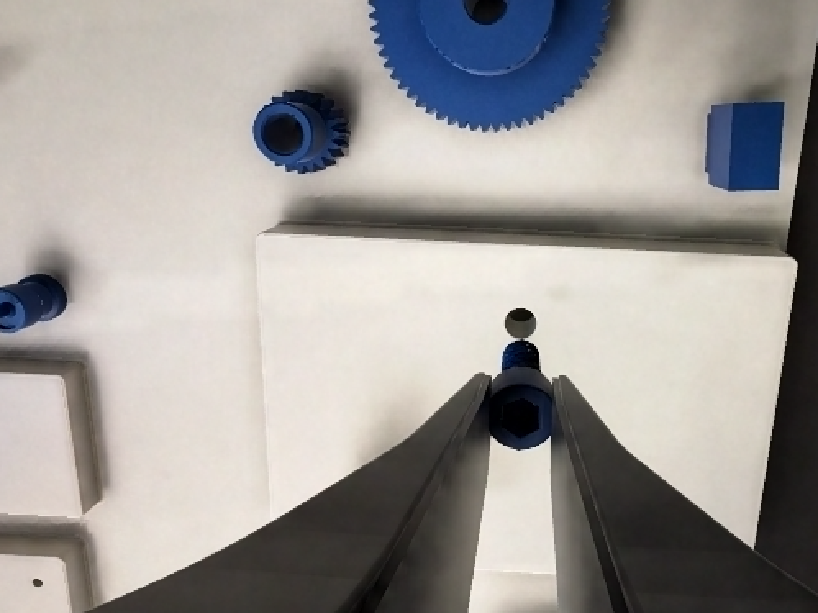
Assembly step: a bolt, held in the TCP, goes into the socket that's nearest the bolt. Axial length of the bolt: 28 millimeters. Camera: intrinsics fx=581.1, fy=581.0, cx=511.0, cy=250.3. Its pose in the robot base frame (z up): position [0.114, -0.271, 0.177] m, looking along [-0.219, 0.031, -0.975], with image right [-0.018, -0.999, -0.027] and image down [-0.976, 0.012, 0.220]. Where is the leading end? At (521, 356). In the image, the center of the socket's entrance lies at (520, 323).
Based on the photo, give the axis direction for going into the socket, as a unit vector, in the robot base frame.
[0.00, 0.00, -1.00]
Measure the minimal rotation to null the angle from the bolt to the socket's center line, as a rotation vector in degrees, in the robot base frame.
[-1, -1, 0]
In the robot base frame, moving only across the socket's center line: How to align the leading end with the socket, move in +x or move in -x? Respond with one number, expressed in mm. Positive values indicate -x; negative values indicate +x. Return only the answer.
4
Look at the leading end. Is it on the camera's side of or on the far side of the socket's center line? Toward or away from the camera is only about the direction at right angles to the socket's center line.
camera's side
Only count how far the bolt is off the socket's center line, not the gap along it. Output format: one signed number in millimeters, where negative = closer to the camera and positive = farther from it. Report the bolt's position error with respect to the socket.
-4
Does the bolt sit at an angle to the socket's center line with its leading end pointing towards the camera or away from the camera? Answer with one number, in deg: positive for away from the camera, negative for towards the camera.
1
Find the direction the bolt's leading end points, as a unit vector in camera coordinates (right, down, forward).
[0.02, -0.21, 0.98]
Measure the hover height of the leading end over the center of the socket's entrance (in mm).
34
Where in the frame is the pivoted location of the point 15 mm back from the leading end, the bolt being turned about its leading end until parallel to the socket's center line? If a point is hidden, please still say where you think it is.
(520, 386)
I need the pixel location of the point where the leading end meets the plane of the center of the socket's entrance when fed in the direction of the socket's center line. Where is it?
(522, 308)
